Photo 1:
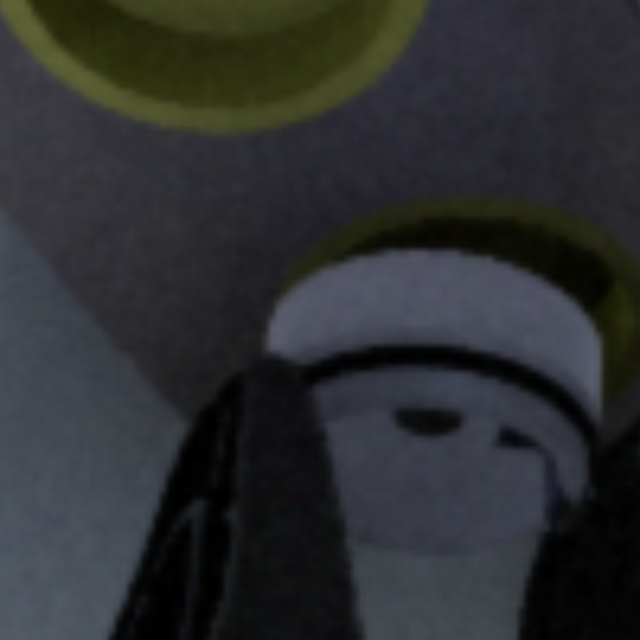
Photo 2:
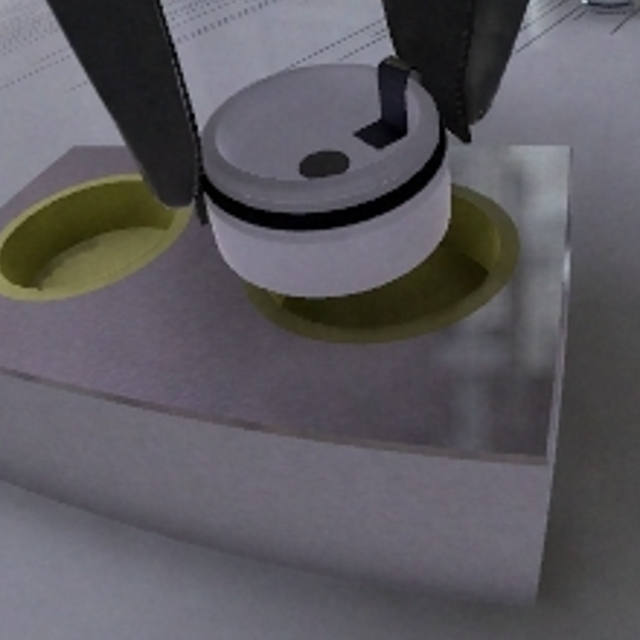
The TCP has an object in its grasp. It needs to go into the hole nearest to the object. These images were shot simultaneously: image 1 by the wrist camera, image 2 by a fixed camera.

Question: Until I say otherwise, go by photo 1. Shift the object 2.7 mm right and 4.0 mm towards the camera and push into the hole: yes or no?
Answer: No. That move goes the wrong way. Swing the object's back end 4.3° right and 6.6° towards the camera, pivoting on its leading end. Shift the object 2.7 mm right and 4.0 mm away from the camera. Then slide it straight in.
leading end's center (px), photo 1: (433, 346)
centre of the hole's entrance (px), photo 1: (465, 332)
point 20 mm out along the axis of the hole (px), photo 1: (473, 519)
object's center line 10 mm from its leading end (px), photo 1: (426, 448)
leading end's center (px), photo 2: (332, 214)
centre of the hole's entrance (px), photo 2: (379, 248)
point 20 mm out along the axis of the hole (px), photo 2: (354, 90)
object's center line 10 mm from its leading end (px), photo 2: (320, 142)
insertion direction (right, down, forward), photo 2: [0.15, 0.87, 0.47]
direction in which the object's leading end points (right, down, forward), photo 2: [0.11, 0.80, 0.59]
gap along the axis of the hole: 5.0 mm
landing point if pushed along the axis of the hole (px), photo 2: (339, 250)
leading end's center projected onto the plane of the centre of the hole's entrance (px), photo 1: (432, 302)
